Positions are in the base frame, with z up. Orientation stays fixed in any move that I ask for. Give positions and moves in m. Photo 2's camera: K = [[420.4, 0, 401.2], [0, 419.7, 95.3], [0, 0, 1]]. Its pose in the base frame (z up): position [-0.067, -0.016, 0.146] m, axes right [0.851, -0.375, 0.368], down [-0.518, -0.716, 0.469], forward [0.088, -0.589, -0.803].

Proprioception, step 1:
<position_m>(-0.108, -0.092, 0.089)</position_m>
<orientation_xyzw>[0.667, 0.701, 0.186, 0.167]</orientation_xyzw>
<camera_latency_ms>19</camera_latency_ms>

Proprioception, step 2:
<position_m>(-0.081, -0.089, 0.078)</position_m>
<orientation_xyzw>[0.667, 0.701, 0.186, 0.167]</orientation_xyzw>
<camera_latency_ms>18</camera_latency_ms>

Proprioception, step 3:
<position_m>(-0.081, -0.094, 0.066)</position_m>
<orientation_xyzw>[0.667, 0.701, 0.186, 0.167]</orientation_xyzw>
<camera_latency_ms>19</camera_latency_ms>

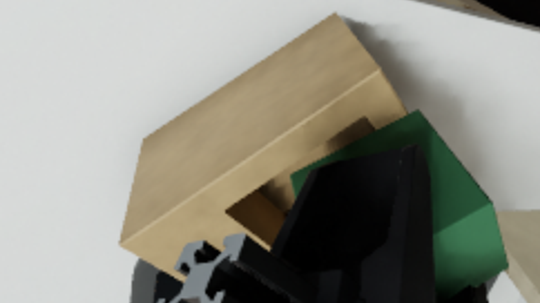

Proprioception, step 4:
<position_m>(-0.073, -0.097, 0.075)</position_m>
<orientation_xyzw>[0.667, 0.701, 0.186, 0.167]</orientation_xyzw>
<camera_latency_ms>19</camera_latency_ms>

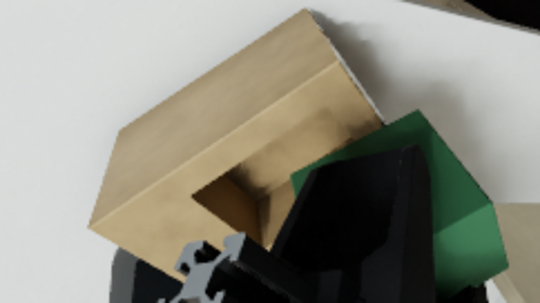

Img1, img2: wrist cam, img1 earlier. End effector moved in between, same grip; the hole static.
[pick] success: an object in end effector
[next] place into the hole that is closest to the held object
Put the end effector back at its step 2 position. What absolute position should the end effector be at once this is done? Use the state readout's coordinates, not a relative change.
(-0.081, -0.089, 0.078)

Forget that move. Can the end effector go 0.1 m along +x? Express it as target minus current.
(0.100, 0.000, 0.000)
